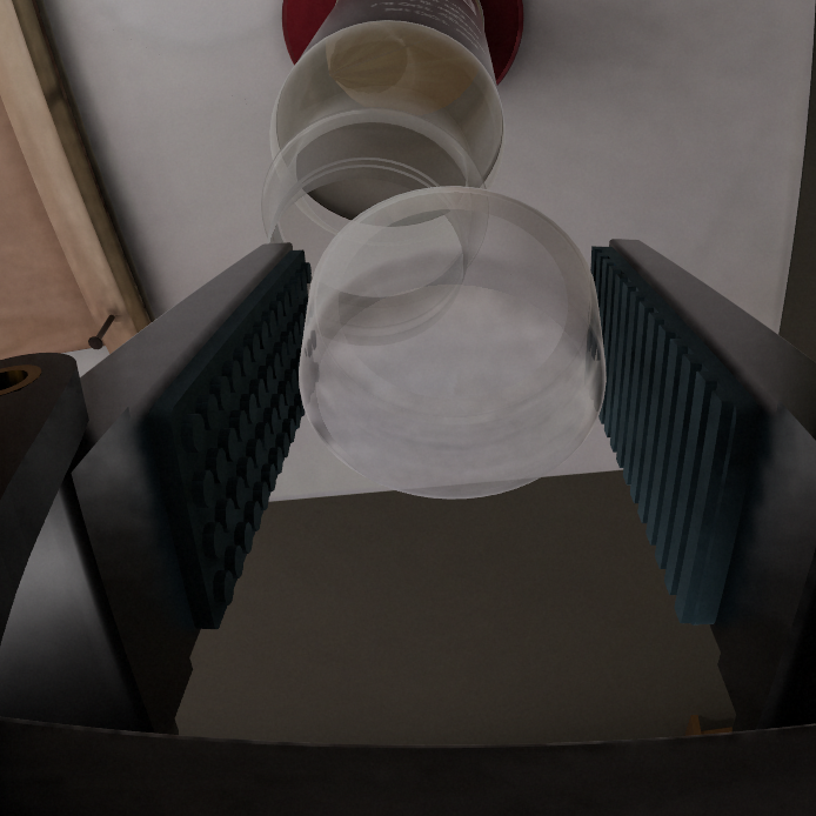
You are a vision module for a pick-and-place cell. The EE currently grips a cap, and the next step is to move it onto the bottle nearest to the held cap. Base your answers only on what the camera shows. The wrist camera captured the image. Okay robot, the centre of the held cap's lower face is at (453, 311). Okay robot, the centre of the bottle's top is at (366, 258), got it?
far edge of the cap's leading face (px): (440, 417)
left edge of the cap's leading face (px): (310, 302)
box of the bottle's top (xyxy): [267, 167, 466, 337]
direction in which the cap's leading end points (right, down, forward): [0.03, -0.74, 0.67]
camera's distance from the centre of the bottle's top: 12.7 cm
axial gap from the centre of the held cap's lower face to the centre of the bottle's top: 16.2 mm
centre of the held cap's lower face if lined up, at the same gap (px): (357, 312)
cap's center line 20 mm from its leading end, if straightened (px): (454, 399)
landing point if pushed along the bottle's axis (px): (451, 257)
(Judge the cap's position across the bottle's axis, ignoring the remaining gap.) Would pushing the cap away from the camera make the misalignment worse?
No
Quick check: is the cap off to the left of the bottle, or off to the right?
It's off to the right.
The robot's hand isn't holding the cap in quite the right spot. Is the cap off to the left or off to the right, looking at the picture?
It's off to the right.
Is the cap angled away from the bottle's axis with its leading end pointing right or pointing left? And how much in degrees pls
right, 1°
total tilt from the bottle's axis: 1°
